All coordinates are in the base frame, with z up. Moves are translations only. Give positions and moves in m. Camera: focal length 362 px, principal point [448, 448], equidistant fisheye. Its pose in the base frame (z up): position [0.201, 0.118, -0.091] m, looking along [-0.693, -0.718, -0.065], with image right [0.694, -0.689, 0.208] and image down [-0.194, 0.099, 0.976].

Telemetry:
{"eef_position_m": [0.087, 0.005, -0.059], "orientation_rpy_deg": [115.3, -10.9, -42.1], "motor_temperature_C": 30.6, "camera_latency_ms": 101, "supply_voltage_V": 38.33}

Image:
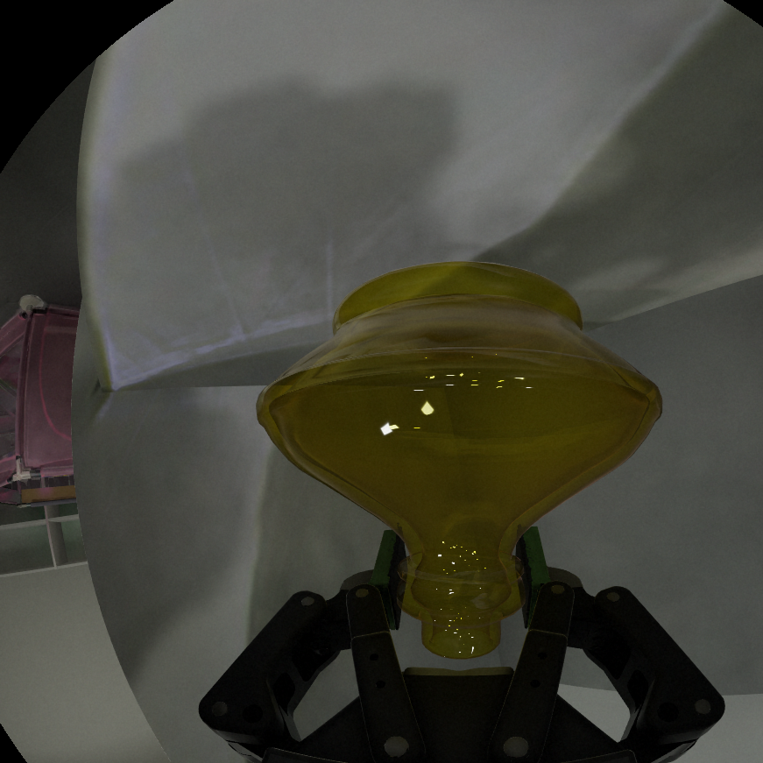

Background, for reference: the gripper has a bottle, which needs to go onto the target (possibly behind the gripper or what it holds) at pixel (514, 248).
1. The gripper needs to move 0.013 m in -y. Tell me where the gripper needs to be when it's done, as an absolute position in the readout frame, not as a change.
[0.087, -0.008, -0.059]
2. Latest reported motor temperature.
30.6 C
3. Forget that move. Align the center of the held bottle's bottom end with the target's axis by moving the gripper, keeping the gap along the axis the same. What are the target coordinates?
[0.118, -0.001, -0.059]
